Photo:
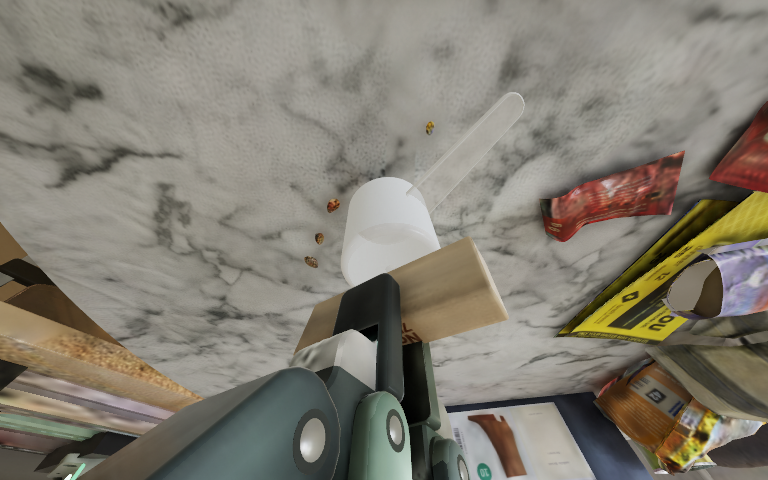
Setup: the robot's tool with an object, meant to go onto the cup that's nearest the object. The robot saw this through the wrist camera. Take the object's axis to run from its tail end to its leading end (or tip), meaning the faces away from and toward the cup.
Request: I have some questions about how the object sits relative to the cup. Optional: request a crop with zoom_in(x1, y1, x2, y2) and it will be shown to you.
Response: zoom_in(280, 150, 530, 400)
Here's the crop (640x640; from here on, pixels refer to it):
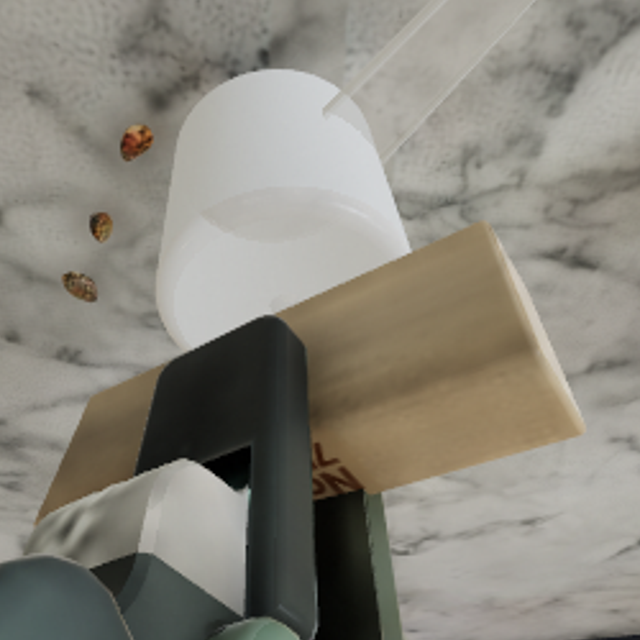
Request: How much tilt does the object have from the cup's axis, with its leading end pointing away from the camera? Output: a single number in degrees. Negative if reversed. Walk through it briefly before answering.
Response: Leading end at (281, 348)
10 mm back along its center line: (276, 397)
If it were straight, that would be at (285, 400)
The difference has a component of 2.9 px closer to the camera
At about 4.19 px/mm, that's 2.9 / 4.19 = 0.7 mm
Its tail end leans asin(0.7 / 10) = 4° that way, so its leading end points farther from the camera
=> 4
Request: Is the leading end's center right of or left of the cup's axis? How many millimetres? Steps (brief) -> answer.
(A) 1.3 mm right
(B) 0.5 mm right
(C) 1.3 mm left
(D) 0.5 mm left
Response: Leading end at (281, 348), cup at (286, 308)
Gap along the axis ≈ 6.1 mm
Pushed straight on, it lands at (279, 321)
Its miss has a component of 7.7 px left
Scale that way ≈ 5.9 px/mm
Offset = 7.7 / 5.9 = 1.3 mm
=> C
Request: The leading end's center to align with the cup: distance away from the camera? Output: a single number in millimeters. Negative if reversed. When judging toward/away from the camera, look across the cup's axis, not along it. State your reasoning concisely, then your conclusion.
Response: Leading end at (281, 348), cup at (286, 308)
Gap along the axis ≈ 6.1 mm
Pushed straight on, it lands at (279, 321)
Its miss has a component of 12.0 px farther from the camera
Scale that way ≈ 4.18 px/mm
Offset = 12.0 / 4.18 = 2.9 mm
=> -2.9
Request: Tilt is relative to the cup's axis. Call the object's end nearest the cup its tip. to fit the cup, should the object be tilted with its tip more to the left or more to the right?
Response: left
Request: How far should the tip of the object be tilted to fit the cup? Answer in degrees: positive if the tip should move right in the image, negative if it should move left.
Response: -7°
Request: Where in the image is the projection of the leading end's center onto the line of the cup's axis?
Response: (288, 335)
